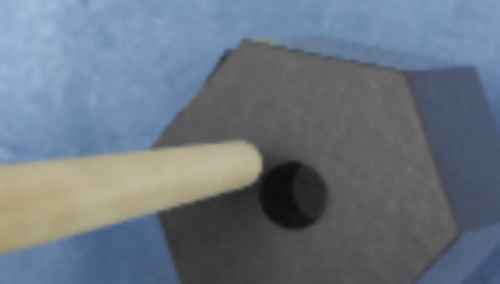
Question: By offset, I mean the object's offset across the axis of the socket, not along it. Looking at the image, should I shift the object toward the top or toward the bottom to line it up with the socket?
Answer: Shift it toward the bottom of the image.
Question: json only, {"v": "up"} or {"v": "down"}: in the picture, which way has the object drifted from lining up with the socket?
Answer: {"v": "up"}
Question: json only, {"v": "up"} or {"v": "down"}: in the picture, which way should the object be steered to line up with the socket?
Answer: {"v": "down"}
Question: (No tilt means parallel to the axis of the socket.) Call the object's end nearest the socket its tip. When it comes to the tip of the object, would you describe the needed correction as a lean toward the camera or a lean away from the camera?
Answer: Toward
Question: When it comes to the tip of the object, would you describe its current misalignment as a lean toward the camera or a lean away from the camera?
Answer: Away
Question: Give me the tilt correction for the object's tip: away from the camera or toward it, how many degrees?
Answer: Toward the camera, 1.9°
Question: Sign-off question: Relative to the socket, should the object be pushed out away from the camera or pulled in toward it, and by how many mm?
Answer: Out away from the camera, 3.4 mm
